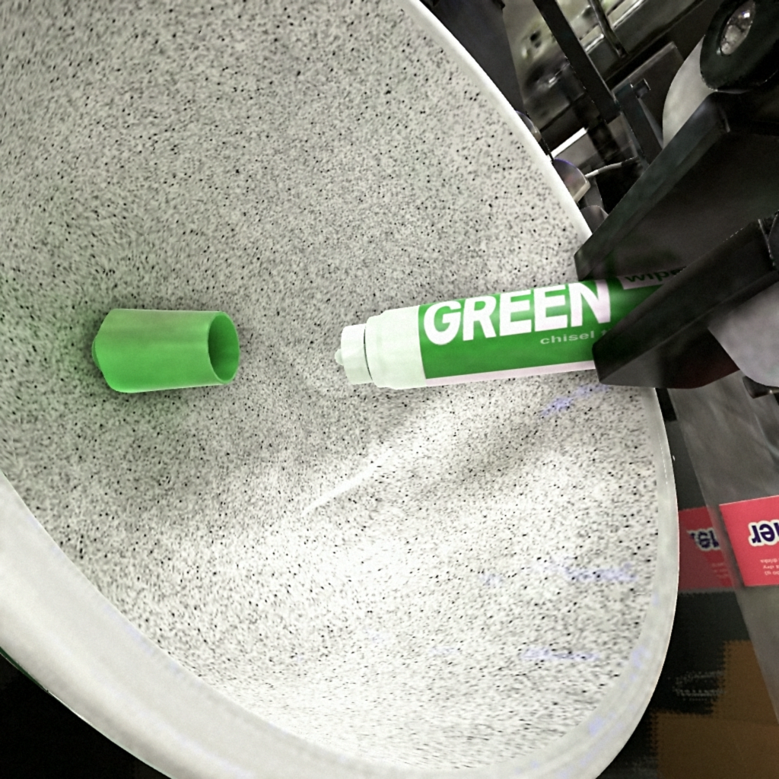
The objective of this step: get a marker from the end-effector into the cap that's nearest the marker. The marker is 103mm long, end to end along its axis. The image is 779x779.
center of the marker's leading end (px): (335, 357)
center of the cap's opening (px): (224, 348)
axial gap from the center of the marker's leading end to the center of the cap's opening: 22.7 mm
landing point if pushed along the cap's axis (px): (240, 360)
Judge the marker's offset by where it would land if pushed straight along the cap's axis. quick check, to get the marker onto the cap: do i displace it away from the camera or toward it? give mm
toward the camera, 8.0 mm
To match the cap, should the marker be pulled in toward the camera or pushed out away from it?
Pulled in
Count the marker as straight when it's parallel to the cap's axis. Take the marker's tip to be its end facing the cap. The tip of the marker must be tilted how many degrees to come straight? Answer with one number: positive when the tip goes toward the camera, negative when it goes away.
+6°
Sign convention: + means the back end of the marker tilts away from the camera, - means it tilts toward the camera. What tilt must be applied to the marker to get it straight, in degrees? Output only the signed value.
+6
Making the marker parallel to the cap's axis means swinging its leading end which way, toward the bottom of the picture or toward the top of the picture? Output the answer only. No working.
up
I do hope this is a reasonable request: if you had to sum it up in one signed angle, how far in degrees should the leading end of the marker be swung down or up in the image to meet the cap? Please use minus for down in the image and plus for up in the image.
+5°
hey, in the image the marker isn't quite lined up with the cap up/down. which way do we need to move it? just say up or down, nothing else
up
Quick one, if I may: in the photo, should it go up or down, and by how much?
Up, 3.0 mm
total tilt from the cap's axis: 8°
